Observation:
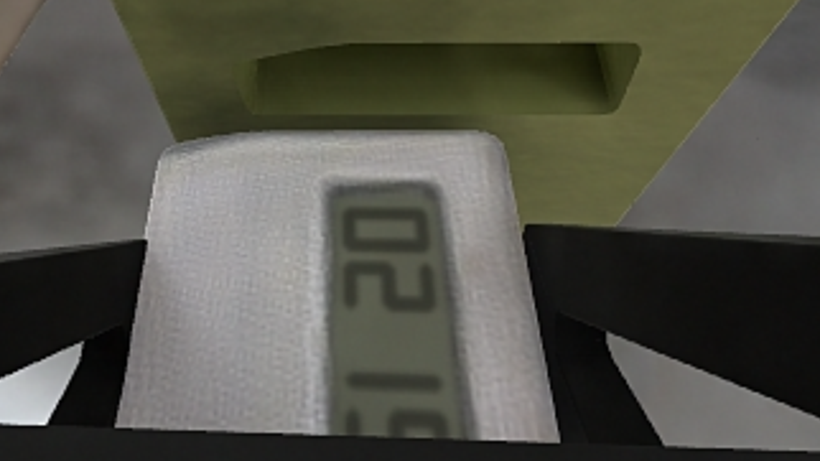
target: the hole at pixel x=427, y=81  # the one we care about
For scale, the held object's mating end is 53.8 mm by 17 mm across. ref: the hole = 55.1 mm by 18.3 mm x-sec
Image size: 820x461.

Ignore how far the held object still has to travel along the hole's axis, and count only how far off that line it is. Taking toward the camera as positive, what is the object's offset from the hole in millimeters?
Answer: -15 mm
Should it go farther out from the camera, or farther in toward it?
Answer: Farther in toward the camera, 15 mm.
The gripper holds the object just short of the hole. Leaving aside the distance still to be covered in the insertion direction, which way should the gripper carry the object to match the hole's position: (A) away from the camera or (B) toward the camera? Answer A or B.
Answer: B
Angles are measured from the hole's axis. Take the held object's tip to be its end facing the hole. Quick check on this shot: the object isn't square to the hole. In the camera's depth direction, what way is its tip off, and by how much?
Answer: Away from the camera, 4.4°
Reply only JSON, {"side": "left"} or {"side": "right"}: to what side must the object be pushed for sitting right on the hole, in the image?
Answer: {"side": "right"}
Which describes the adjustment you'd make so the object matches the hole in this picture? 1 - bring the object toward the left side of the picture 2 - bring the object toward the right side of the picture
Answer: 2
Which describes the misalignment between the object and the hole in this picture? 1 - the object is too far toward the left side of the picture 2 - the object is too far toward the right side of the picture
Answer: 1
